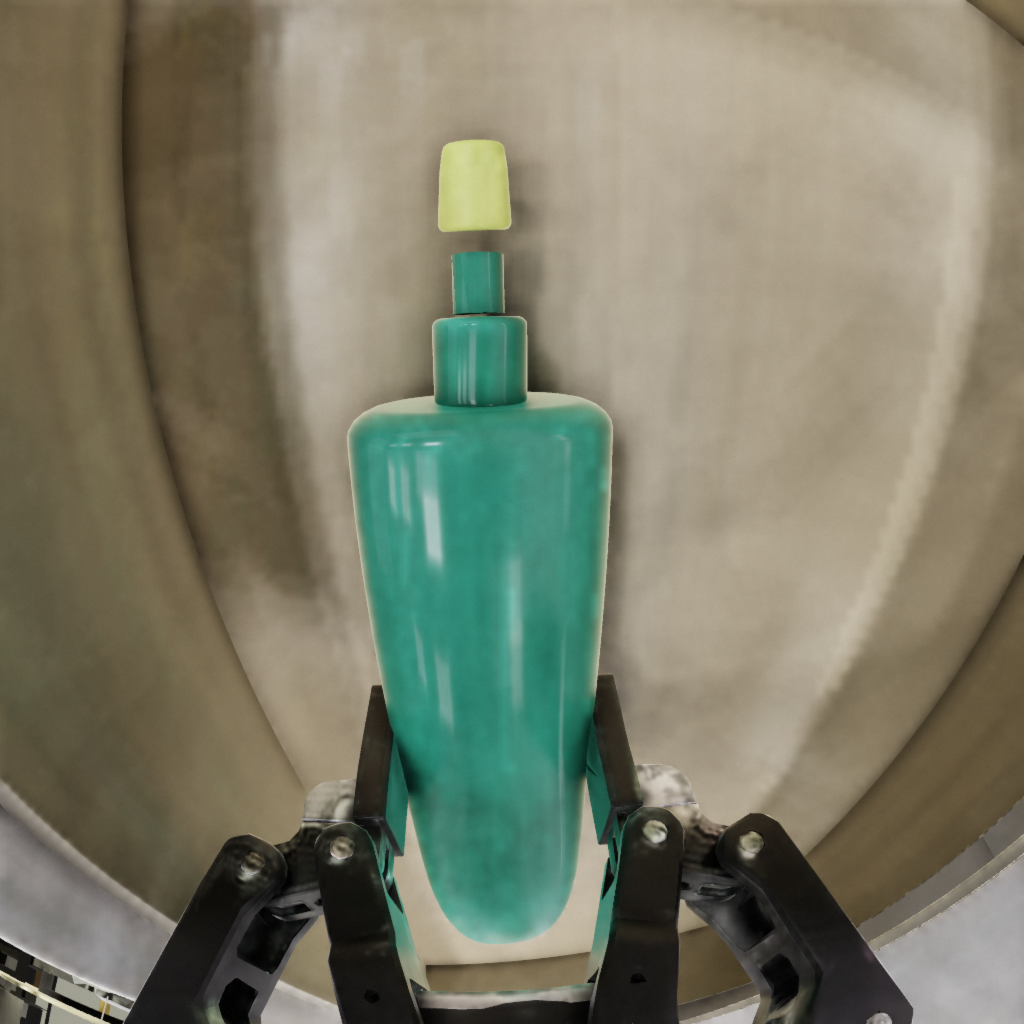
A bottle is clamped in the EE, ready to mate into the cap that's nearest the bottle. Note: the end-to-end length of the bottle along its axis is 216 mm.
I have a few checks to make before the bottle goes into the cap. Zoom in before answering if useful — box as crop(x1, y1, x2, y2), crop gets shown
crop(380, 200, 570, 390)
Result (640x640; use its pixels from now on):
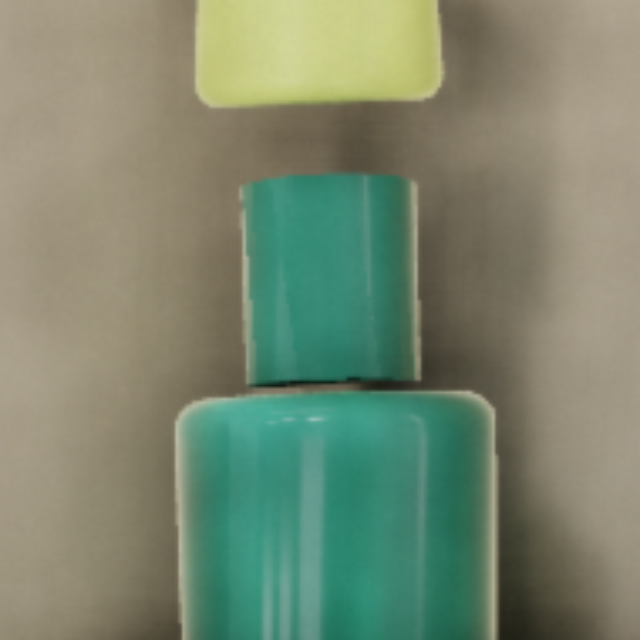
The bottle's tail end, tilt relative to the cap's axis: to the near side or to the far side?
near side
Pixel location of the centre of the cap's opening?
(320, 101)
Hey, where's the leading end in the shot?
(328, 185)
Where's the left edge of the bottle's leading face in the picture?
(240, 188)
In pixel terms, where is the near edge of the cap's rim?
(319, 102)
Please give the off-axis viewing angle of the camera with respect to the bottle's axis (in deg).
82
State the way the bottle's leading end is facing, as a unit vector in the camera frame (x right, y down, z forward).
[-0.02, -0.94, -0.35]
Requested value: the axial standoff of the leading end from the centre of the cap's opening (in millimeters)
4.3
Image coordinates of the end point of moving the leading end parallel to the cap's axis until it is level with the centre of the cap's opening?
(325, 101)
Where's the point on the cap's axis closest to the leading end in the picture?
(322, 187)
